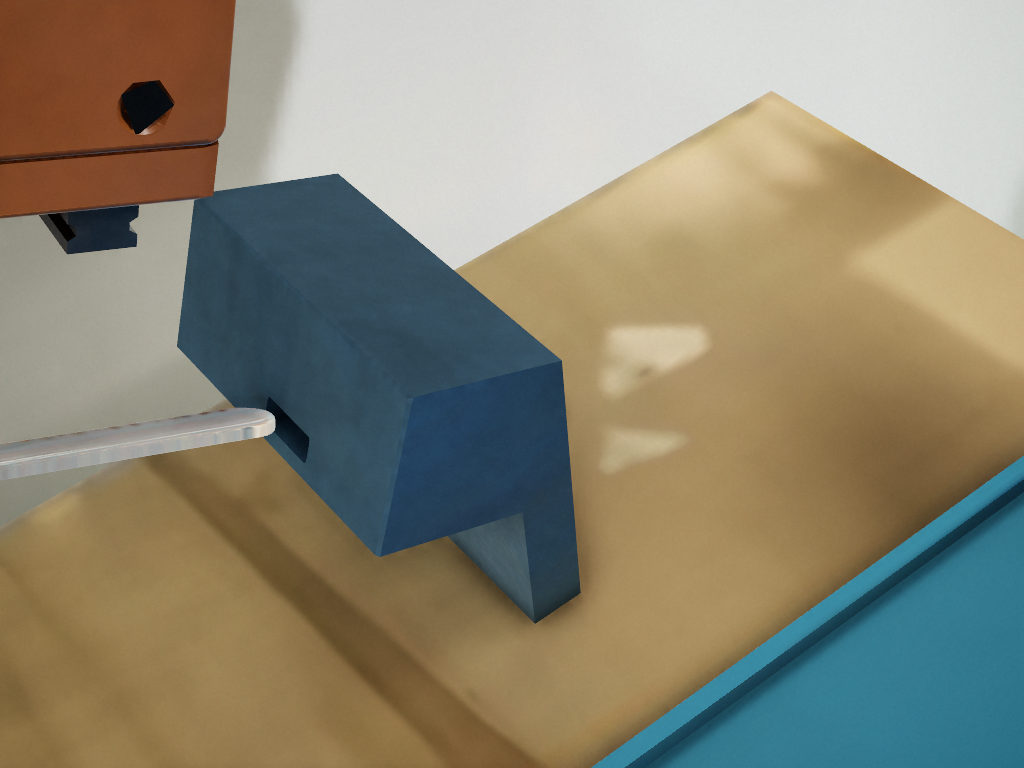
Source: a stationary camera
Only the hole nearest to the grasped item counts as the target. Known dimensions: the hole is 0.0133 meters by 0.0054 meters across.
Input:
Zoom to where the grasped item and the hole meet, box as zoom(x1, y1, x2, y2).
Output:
zoom(80, 310, 340, 570)
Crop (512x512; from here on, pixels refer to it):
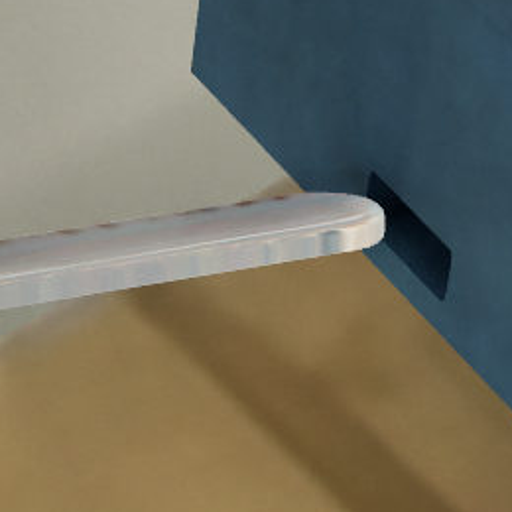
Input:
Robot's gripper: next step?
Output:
Tilt the grasped item's back end 4° toward the bottom of the picture and 6° nearer to the camera, pivoting on its leading end. Roll it 14° clockwise, as seen from its back end. Shift the grasped item 2.3 mm toward the bottom of the picture and 2.9 mm nearer to the camera. Then slide it straight in.
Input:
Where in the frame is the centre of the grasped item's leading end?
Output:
[380, 214]
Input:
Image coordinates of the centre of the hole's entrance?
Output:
[407, 235]
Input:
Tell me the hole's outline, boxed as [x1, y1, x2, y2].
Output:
[362, 168, 453, 304]
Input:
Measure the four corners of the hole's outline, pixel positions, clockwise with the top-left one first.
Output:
[370, 168], [453, 252], [444, 304], [362, 219]
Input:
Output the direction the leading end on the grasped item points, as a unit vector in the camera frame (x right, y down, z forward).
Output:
[0.84, -0.14, 0.52]
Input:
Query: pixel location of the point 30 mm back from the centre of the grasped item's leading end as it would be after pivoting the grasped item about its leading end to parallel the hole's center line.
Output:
[62, 291]
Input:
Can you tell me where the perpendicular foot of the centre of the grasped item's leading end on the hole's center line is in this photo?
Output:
[403, 236]
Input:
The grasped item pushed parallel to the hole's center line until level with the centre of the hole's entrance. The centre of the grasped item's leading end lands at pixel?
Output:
[384, 213]
